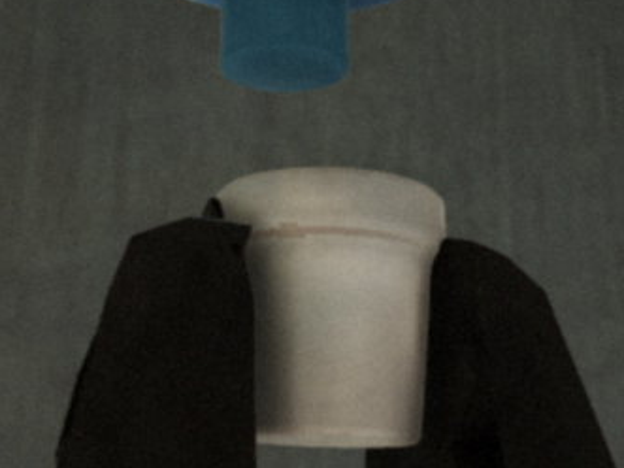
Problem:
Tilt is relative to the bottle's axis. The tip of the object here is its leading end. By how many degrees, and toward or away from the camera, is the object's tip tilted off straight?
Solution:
3.6 degrees, away from the camera.

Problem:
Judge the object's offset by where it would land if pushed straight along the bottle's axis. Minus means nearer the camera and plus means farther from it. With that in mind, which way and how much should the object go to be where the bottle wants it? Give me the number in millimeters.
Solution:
+3 mm

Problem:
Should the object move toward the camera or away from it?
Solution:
away

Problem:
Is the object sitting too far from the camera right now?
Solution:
No

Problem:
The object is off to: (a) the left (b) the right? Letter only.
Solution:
b
